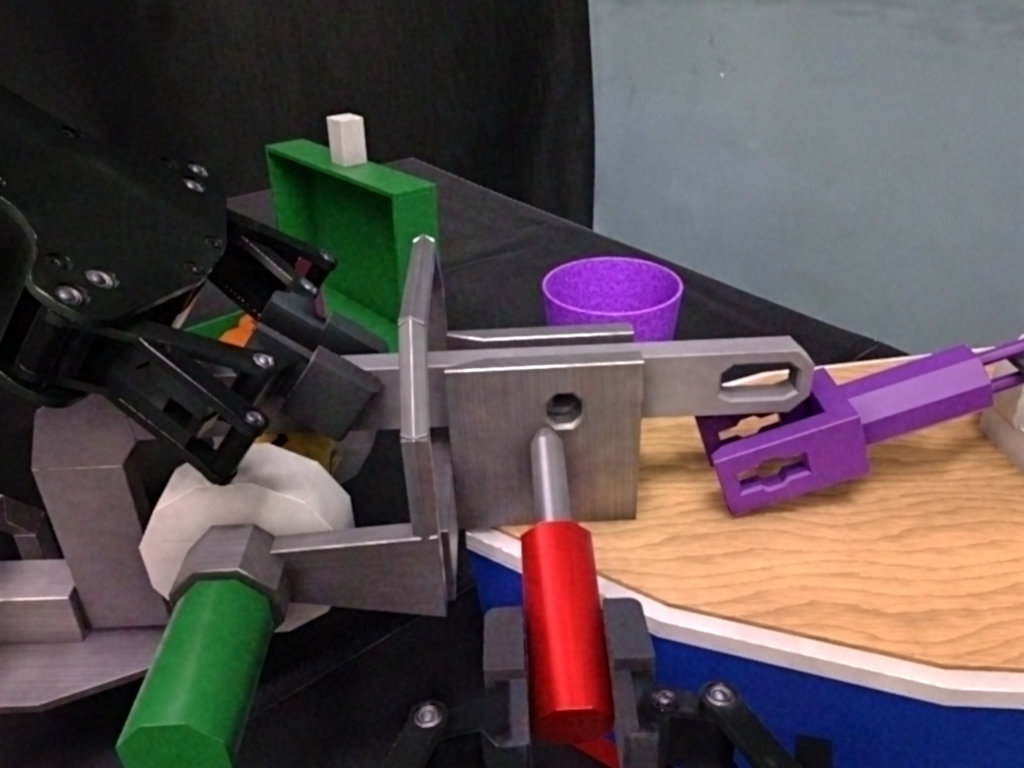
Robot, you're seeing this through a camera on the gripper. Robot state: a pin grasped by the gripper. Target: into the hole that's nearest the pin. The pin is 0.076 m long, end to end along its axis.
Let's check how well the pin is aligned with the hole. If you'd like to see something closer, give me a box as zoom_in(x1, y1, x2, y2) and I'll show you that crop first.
zoom_in(490, 360, 650, 520)
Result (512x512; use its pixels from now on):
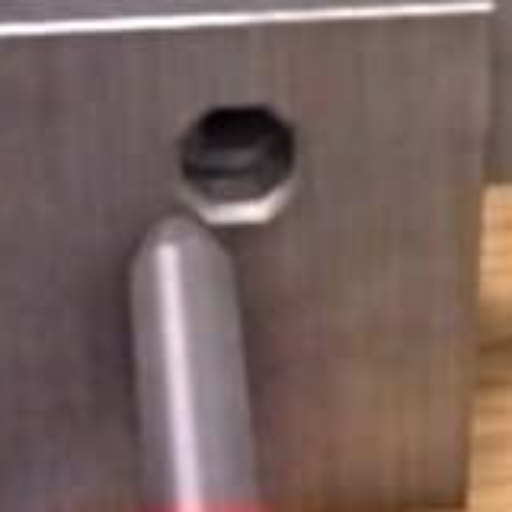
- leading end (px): [177, 232]
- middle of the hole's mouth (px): [239, 162]
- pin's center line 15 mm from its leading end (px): [190, 378]
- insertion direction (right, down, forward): [-0.03, -0.51, 0.86]
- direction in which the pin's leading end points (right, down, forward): [-0.04, -0.70, 0.71]
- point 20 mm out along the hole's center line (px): [262, 309]
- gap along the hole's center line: 2.3 mm
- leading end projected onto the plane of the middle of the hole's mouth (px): [175, 216]
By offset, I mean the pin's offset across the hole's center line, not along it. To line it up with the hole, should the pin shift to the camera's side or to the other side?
the camera's side
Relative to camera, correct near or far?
Near
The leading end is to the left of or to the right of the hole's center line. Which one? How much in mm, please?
5.7 mm left
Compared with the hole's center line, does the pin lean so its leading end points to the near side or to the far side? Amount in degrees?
13.6° to the near side
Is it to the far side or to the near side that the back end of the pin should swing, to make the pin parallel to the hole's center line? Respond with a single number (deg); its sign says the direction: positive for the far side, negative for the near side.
-13.6
